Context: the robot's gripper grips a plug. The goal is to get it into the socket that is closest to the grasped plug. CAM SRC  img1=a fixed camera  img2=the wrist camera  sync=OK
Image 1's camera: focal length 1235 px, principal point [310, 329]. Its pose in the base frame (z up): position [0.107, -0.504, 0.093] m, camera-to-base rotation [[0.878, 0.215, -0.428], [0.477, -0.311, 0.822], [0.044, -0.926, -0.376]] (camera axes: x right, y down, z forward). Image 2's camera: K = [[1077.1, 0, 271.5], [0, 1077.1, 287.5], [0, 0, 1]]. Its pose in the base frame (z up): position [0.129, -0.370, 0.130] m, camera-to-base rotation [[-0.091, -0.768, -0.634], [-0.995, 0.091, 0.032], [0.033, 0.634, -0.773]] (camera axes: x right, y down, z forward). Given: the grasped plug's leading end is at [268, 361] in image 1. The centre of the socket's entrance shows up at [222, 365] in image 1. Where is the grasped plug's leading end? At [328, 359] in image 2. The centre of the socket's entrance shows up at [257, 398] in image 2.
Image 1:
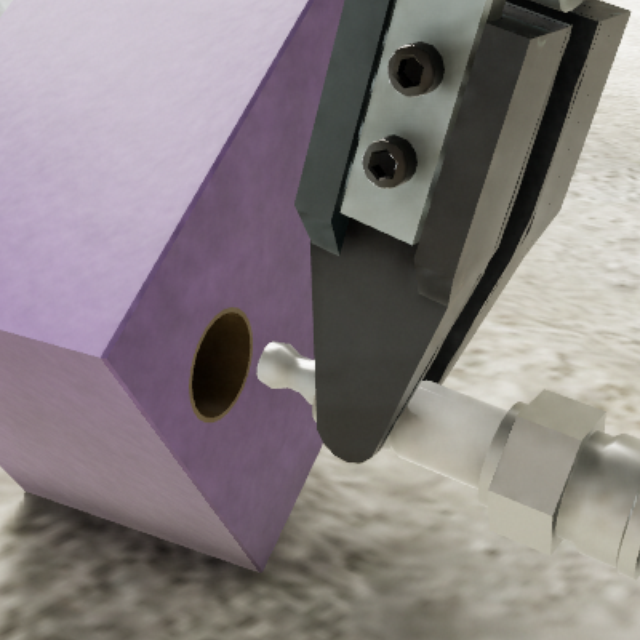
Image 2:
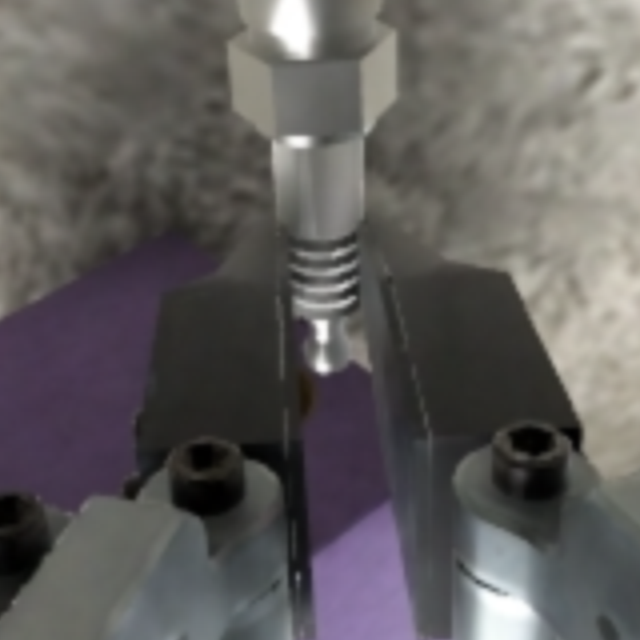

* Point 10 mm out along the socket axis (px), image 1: [280, 381]
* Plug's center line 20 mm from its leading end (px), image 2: [321, 227]
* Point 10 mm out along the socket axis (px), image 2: [250, 347]
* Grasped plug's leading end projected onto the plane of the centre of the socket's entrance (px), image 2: [333, 431]
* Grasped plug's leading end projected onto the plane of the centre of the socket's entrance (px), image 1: [182, 338]

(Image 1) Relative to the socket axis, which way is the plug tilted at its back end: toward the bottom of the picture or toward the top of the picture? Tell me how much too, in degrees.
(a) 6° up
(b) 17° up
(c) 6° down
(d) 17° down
c

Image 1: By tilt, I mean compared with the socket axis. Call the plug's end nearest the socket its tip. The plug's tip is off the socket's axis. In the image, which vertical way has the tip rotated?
Up

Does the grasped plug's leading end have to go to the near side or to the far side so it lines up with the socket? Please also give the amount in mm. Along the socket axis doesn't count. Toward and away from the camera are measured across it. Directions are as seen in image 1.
12.9 mm to the far side

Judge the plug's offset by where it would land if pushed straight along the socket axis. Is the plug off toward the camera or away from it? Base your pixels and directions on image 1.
toward

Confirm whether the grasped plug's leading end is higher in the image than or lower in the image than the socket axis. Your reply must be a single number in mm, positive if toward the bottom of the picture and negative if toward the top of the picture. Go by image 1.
-2.2

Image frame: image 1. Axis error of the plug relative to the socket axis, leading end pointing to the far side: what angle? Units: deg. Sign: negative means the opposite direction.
-2

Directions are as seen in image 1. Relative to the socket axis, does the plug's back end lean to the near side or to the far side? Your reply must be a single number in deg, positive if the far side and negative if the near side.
2

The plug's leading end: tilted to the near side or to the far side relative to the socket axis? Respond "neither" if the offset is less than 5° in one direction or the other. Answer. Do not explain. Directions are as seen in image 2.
Near side

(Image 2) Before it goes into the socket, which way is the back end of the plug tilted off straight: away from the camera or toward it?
The back end is tilted 6° away from the camera.

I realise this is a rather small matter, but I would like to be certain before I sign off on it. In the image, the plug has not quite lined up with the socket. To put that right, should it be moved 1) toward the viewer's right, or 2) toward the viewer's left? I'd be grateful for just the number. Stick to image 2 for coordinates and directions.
2

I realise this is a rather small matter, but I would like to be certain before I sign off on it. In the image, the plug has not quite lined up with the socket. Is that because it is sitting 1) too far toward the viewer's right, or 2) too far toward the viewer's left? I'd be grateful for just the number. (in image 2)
1
